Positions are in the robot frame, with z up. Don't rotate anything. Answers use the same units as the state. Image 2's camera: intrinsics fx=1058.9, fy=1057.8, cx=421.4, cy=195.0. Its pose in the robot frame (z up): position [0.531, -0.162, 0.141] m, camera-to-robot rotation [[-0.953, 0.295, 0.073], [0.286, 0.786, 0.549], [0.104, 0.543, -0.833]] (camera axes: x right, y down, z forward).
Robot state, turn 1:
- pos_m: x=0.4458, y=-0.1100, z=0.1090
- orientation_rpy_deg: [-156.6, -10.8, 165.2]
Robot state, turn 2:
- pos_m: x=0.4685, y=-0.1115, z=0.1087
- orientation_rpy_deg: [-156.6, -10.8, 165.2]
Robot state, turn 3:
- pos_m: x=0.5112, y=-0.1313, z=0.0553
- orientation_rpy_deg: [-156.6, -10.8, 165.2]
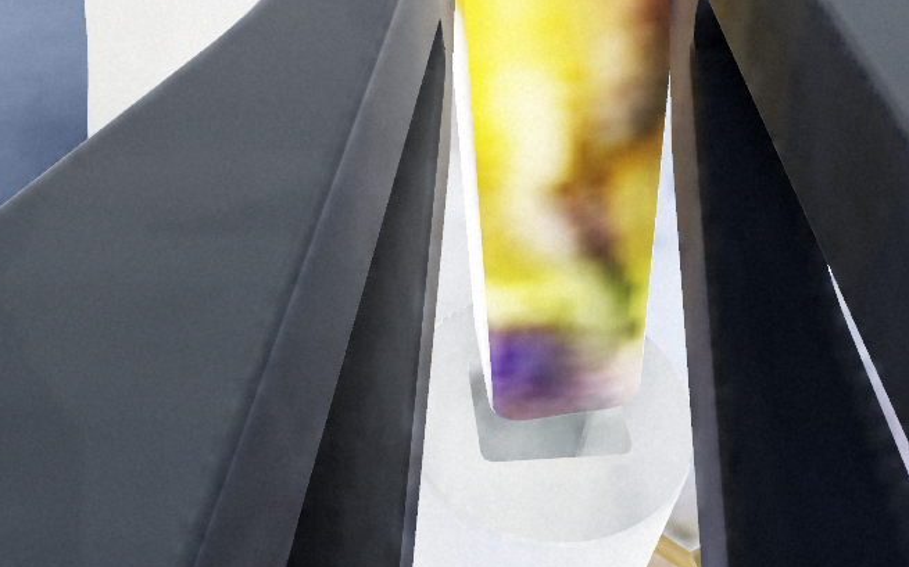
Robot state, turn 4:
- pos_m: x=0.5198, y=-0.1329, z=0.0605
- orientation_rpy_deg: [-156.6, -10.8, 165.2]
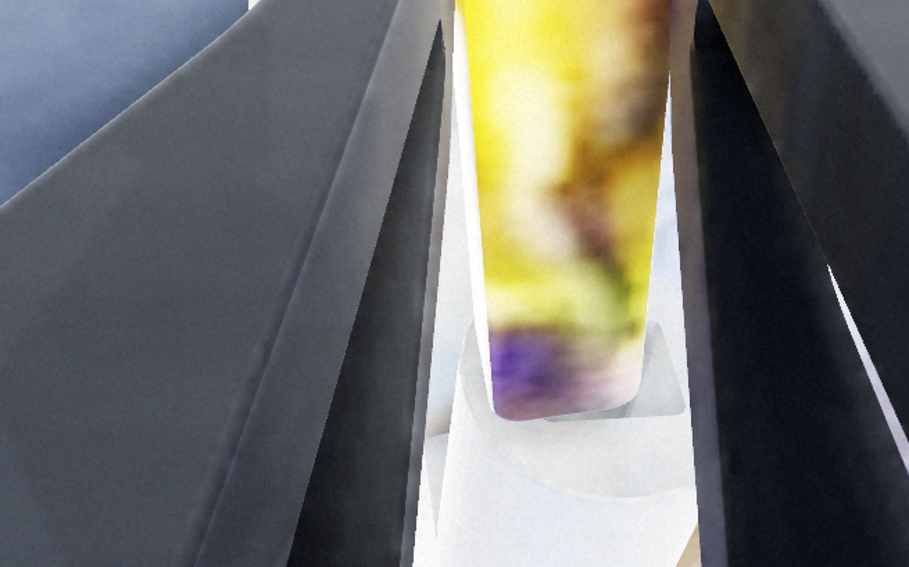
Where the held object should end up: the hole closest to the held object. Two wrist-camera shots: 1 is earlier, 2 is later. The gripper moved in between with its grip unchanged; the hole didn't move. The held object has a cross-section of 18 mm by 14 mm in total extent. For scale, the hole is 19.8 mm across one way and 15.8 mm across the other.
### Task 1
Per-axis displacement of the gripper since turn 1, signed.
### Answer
x=0.0740, y=-0.0229, z=-0.0485
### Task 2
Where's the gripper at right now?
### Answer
x=0.5198, y=-0.1329, z=0.0605
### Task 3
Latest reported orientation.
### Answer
[-156.6, -10.8, 165.2]
